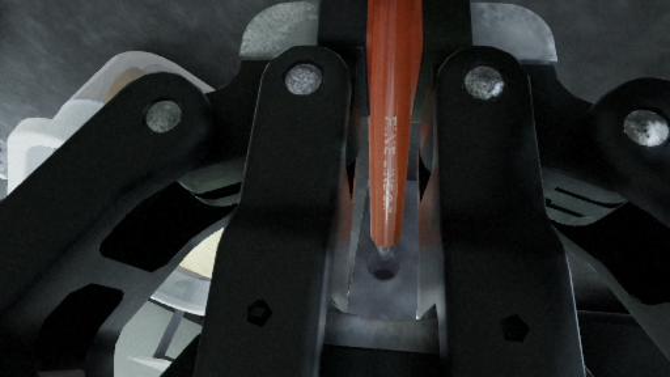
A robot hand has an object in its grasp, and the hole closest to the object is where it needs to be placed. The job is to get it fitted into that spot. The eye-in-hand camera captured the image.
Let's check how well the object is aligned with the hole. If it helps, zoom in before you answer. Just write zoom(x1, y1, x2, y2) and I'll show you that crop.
zoom(310, 170, 450, 310)
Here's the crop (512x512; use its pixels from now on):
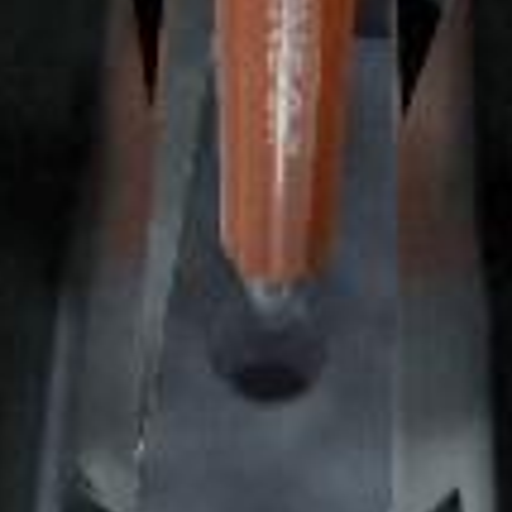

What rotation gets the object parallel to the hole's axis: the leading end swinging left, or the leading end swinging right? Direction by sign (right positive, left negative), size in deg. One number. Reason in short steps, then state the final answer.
Leading end at [273, 333]
50 mm back along its center line: [281, 78]
If it were straight, that would be at [277, 106]
The difference has a component of 4.6 px right
At about 10.86 px/mm, that's 4.6 / 10.86 = 0.4 mm
Its tail end leans asin(0.4 / 50) = 0° that way
Final answer: 0

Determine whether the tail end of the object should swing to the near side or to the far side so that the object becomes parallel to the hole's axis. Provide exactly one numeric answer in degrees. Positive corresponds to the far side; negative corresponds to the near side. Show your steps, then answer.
If it were straight, the object would be seen about 24° from end-on
It's seen about 28° from end-on
Its tail end leans 28 - 24 = 4° to the far side, so its leading end points to the near side
Final answer: -4

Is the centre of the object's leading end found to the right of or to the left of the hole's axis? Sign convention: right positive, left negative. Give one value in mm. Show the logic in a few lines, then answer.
Leading end at [273, 333], hole at [267, 345]
Gap along the axis ≈ 1.1 mm
Pushed straight in, it lands at [273, 337]
Its miss has a component of 6.4 px right
Scale that way ≈ 8.48 px/mm
Offset = 6.4 / 8.48 = 0.8 mm
Final answer: 0.8

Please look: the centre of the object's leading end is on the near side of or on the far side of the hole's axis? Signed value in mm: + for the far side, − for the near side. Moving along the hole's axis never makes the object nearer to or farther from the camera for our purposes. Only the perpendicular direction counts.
1.1

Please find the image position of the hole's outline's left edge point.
[206, 343]

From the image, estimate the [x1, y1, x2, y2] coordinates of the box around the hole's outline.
[206, 290, 327, 402]

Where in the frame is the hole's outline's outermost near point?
[266, 402]

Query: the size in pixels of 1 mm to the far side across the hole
7.8

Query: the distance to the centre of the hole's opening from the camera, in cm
19.1 cm
